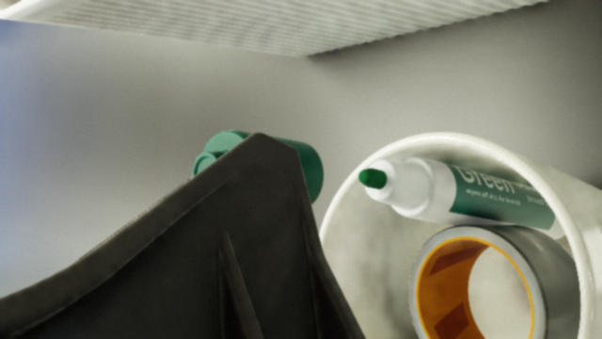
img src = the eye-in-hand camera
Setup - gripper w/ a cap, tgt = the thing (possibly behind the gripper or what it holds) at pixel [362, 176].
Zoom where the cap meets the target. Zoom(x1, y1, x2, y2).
zoom(210, 80, 380, 250)
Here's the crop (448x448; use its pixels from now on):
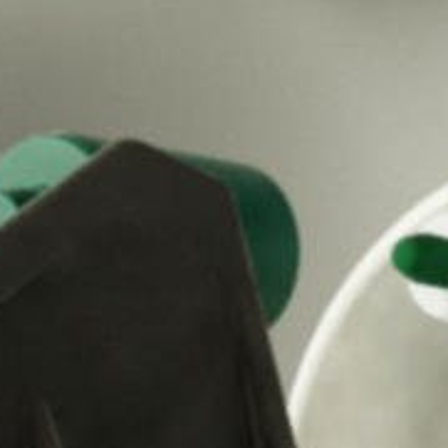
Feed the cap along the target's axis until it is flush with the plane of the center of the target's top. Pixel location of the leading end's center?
[352, 261]
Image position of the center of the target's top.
[402, 255]
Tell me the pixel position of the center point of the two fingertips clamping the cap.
[83, 221]
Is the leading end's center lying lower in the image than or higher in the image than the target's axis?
Lower
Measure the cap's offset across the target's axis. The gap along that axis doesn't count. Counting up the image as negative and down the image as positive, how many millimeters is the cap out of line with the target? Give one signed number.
+0.9 mm
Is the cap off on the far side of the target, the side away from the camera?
Yes
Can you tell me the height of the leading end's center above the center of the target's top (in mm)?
17.8 mm
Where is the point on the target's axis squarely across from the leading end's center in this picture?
[284, 247]
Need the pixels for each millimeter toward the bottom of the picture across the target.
10.2
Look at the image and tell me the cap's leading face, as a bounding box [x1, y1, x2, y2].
[168, 162, 303, 346]
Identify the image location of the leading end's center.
[233, 254]
